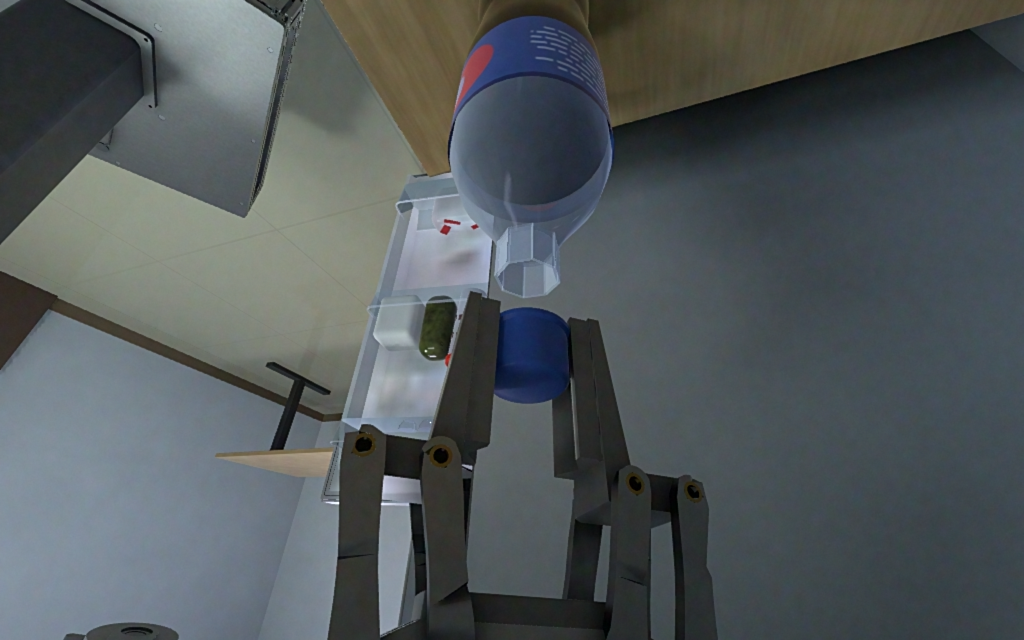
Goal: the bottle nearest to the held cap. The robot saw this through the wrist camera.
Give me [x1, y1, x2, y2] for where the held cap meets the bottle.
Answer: [390, 240, 610, 460]
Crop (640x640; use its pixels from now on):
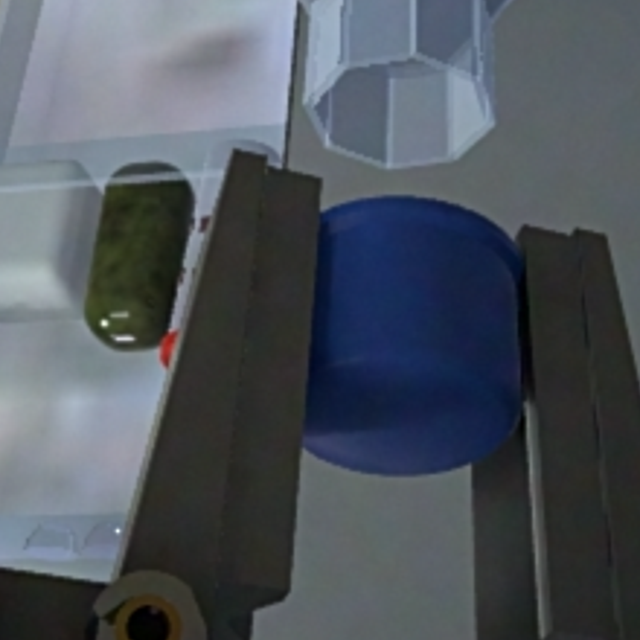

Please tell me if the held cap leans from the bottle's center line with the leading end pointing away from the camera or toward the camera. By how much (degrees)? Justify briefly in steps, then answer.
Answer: Leading end at (399, 277)
20 mm back along its center line: (397, 404)
If it were straight, that would be at (396, 414)
The difference has a component of 8.1 px toward the camera
At about 3.08 px/mm, that's 8.1 / 3.08 = 2.6 mm
Its tail end leans asin(2.6 / 20) = 7° that way, so its leading end points away from the camera
=> Away, 7°

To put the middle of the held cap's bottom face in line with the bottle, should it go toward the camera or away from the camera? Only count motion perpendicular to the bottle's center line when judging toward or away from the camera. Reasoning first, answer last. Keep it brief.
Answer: Leading end at (399, 277), bottle at (400, 115)
Gap along the axis ≈ 24.6 mm
Pushed straight on, it lands at (402, 131)
Its miss has a component of 16.2 px away from the camera
Scale that way ≈ 4.13 px/mm
Offset = 16.2 / 4.13 = 3.9 mm
=> Toward

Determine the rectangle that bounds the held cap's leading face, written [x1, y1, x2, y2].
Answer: [275, 195, 525, 345]

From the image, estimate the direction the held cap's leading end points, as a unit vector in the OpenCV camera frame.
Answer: [0.04, -0.78, 0.63]

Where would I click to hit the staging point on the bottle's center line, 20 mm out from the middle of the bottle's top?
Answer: (398, 233)

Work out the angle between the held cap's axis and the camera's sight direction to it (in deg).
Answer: 53°
